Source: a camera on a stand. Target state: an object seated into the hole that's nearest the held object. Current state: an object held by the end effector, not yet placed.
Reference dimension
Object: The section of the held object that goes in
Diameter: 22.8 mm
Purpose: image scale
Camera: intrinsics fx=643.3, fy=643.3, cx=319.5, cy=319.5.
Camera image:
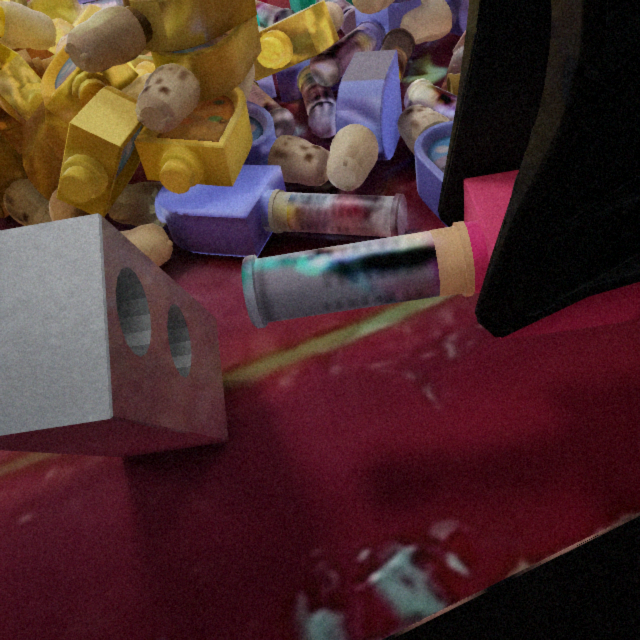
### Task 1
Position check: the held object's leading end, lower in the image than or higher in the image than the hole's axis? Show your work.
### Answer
Leading end at [249, 292], hole at [179, 340]
Gap along the axis ≈ 25.6 mm
Pushed straight in, it lands at [171, 305]
Its miss has a component of 36.1 px toward the top of the picture
Scale that way ≈ 3.11 px/mm
Offset = 36.1 / 3.11 = 11.6 mm
So: higher
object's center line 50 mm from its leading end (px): [407, 267]
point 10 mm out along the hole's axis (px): [210, 335]
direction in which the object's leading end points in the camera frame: [-0.99, 0.15, 0.08]
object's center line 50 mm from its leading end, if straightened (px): [407, 266]
